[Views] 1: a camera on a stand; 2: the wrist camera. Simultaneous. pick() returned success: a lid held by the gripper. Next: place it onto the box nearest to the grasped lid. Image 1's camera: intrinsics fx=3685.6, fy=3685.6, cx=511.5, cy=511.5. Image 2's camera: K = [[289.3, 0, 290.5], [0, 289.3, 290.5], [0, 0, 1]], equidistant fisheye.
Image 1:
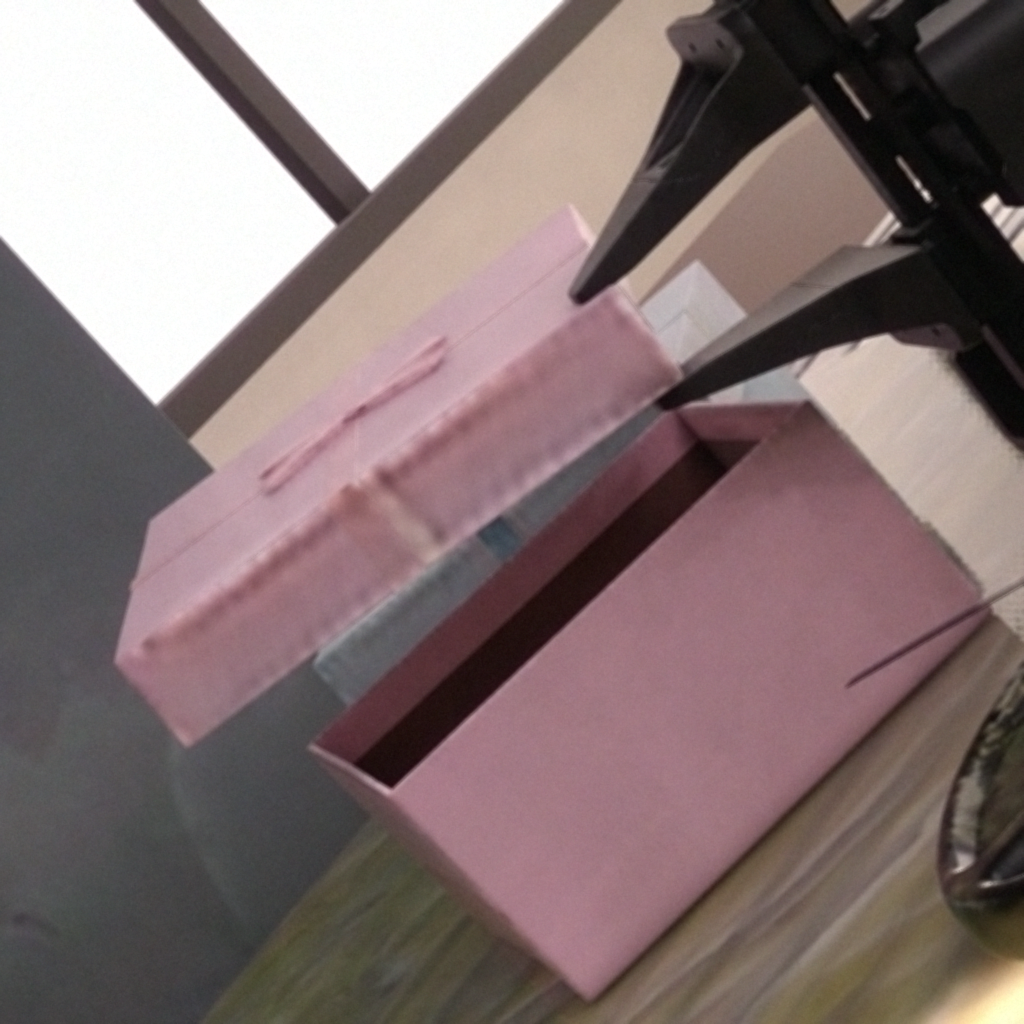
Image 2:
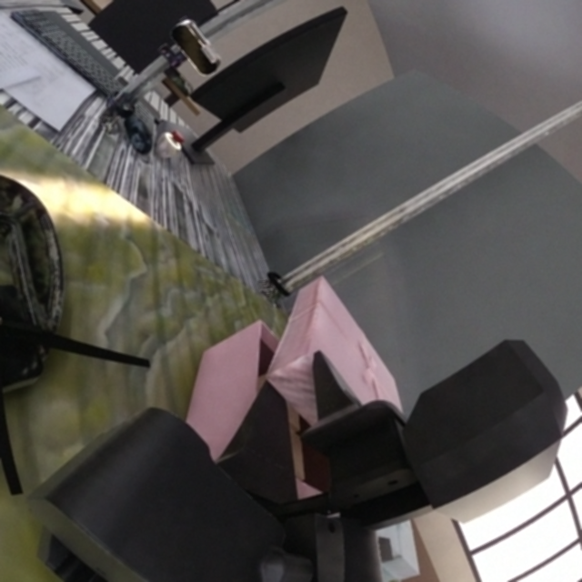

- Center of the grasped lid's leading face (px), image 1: (426, 497)
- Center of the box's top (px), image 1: (541, 584)
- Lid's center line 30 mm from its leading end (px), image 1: (357, 409)
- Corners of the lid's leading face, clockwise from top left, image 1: (207, 598), (635, 277), (684, 378), (186, 751)
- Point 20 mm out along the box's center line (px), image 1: (491, 529)
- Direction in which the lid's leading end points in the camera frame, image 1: [0.60, 0.77, 0.21]
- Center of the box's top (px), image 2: (307, 417)
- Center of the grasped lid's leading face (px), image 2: (340, 387)
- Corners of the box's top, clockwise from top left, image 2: (260, 317), (333, 398), (355, 510), (251, 454)
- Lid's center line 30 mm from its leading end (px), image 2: (370, 371)
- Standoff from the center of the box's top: 39.4 mm
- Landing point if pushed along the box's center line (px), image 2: (301, 405)
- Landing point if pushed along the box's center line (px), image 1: (525, 606)

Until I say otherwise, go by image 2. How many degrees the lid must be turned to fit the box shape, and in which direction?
14° counterclockwise

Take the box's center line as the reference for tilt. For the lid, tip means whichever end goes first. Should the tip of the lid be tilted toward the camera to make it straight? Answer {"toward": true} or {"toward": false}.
{"toward": true}

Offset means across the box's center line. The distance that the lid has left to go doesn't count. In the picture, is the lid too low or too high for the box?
It's too high in the picture.

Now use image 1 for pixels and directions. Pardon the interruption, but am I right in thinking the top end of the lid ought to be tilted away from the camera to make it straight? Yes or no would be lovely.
Yes

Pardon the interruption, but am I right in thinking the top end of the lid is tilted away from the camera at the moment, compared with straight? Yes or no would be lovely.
No
